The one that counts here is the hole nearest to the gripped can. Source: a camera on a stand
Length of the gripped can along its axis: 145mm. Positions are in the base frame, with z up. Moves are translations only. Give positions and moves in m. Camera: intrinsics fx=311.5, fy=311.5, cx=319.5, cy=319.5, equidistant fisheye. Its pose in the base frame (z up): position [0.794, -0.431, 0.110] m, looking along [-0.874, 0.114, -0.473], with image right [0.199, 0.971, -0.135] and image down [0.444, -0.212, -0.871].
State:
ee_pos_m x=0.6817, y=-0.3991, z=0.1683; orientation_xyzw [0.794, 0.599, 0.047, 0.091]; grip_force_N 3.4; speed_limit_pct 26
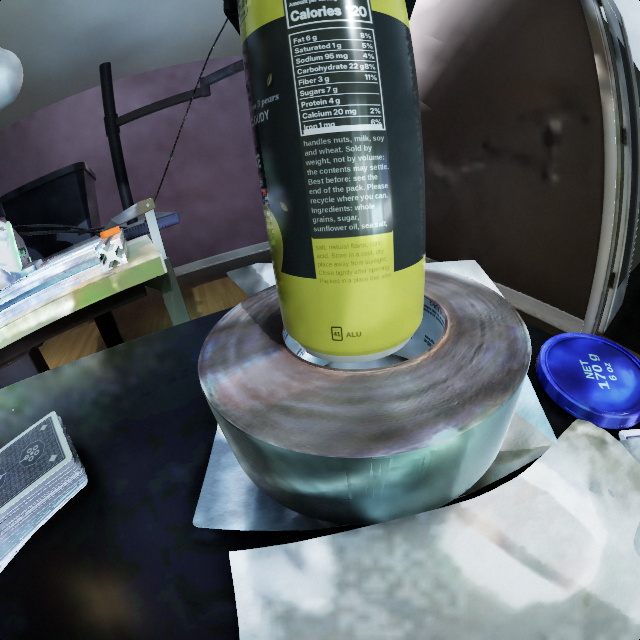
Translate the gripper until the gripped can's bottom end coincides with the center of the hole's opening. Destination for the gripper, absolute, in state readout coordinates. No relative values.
x=0.6672, y=-0.3905, z=0.1632
